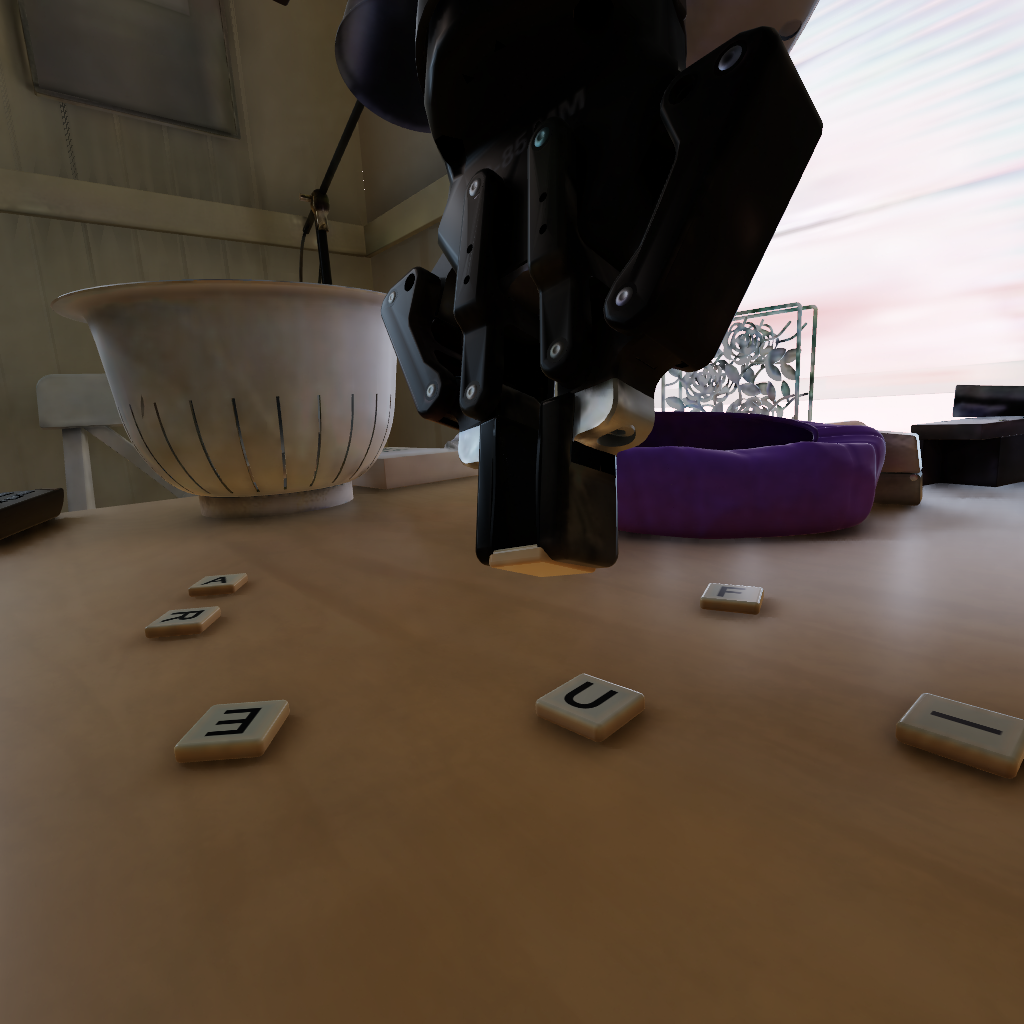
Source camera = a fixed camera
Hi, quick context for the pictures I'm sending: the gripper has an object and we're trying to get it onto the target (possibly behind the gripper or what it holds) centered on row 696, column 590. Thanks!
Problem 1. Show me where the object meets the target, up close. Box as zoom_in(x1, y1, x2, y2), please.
zoom_in(440, 450, 710, 720)
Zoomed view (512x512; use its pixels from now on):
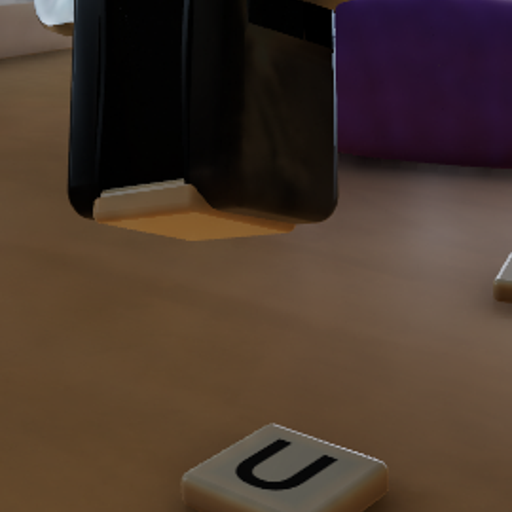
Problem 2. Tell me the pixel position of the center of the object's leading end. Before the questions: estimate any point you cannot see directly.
(193, 228)
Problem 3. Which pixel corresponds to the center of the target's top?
(284, 467)
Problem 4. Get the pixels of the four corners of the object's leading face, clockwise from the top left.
(87, 222), (196, 210), (300, 233), (191, 242)
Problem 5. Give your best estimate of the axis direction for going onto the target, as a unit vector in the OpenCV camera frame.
[0.06, 0.98, 0.18]
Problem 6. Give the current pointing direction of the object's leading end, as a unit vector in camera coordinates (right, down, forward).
[-0.06, 0.97, -0.25]
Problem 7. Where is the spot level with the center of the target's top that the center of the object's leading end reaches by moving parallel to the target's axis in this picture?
(203, 439)
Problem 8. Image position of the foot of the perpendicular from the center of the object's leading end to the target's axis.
(276, 243)
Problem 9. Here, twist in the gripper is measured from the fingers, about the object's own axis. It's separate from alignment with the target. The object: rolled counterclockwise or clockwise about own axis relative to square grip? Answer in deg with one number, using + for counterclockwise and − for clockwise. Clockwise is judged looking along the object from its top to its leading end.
-2
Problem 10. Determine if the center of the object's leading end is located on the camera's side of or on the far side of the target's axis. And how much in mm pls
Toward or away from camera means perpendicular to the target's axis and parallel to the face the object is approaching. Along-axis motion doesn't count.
Far side, 7.7 mm
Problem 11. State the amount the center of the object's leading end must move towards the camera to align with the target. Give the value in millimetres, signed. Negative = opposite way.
7.7
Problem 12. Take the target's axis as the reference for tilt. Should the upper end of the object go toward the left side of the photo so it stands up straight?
Yes
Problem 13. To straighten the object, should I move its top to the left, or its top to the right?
Top to the left
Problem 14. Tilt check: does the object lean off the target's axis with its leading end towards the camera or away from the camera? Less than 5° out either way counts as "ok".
Towards
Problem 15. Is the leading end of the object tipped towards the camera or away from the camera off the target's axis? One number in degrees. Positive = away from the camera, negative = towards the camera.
-25
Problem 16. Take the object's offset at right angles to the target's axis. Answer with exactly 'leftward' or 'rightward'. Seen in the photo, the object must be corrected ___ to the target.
rightward
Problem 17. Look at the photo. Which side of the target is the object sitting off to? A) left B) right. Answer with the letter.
A
